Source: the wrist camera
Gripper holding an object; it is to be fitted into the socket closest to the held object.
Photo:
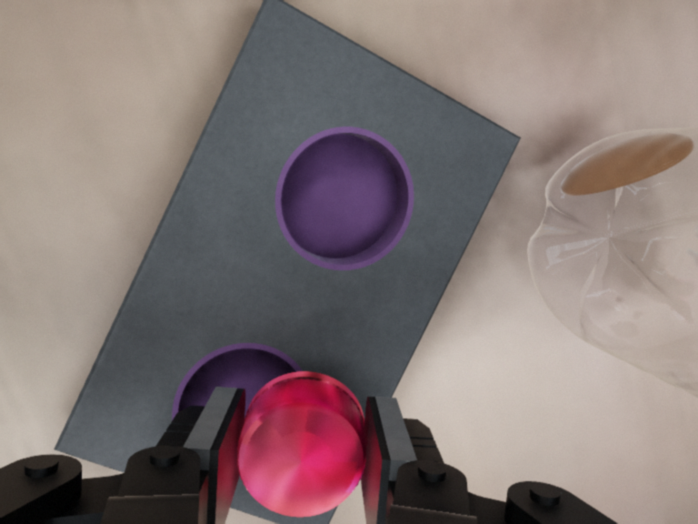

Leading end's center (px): [304, 427]
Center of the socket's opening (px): [244, 410]
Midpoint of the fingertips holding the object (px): [302, 442]
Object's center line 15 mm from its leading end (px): [301, 459]
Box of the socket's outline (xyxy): [178, 348, 307, 470]
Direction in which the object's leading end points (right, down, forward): [-0.02, -0.23, 0.97]
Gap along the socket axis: 8.7 mm
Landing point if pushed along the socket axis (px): [299, 413]
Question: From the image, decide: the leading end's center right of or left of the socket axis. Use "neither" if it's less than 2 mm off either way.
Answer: Right
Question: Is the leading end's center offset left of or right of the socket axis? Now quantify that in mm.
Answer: Right, 13.5 mm
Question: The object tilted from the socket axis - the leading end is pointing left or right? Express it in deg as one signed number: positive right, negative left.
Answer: 12
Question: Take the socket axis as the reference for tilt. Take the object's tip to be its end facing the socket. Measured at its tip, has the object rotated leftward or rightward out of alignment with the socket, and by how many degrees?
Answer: Rightward, 12°
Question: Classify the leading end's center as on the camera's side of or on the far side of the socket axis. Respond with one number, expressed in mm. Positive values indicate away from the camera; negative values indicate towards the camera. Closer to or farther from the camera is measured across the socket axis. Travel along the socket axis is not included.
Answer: 5.4
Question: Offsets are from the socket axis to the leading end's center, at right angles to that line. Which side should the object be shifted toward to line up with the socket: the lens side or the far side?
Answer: the lens side
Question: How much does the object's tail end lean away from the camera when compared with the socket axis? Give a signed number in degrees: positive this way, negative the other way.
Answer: 1
